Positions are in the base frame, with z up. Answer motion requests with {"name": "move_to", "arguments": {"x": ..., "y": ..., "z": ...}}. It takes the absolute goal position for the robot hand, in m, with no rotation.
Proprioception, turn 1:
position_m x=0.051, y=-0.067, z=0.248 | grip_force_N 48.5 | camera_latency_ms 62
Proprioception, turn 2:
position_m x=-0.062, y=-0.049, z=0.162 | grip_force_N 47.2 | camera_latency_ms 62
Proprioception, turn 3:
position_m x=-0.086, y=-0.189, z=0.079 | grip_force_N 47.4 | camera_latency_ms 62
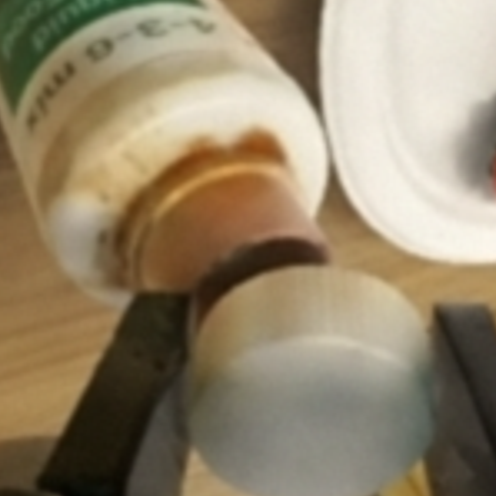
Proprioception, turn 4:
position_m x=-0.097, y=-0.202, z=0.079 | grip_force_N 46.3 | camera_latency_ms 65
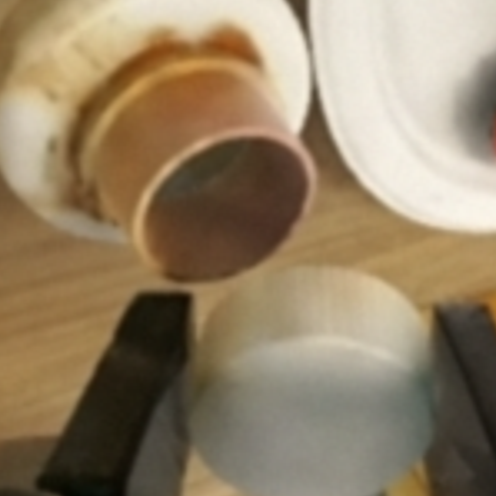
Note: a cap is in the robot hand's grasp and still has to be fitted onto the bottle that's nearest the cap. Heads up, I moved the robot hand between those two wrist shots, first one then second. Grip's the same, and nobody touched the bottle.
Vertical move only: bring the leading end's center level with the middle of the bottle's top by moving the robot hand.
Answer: {"name": "move_to", "arguments": {"x": -0.097, "y": -0.202, "z": 0.068}}

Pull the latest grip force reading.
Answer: 46.3 N

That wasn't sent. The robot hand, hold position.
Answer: {"name": "move_to", "arguments": {"x": -0.097, "y": -0.202, "z": 0.079}}
